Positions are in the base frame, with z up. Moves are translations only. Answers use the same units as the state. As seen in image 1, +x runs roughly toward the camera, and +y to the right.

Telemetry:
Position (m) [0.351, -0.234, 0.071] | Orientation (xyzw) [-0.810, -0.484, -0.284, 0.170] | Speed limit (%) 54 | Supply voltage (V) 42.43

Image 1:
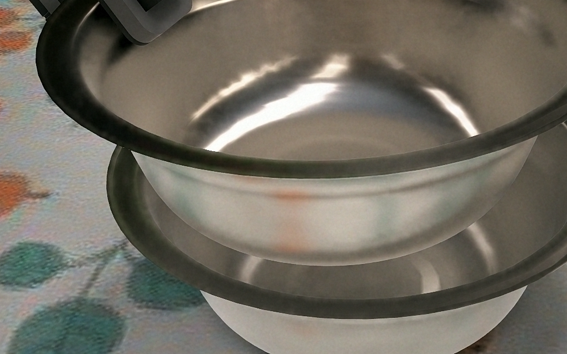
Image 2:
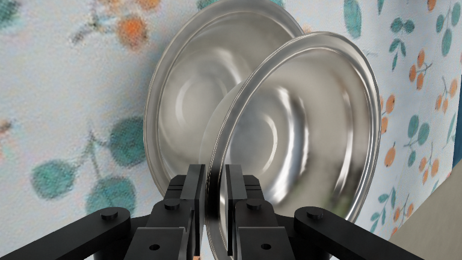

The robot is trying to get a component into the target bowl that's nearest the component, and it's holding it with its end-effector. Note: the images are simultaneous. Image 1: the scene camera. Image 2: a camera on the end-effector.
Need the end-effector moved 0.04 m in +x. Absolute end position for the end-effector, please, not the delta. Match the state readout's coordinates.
[0.391, -0.234, 0.071]

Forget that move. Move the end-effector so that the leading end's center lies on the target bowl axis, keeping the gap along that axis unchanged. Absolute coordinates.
[0.335, -0.226, 0.071]
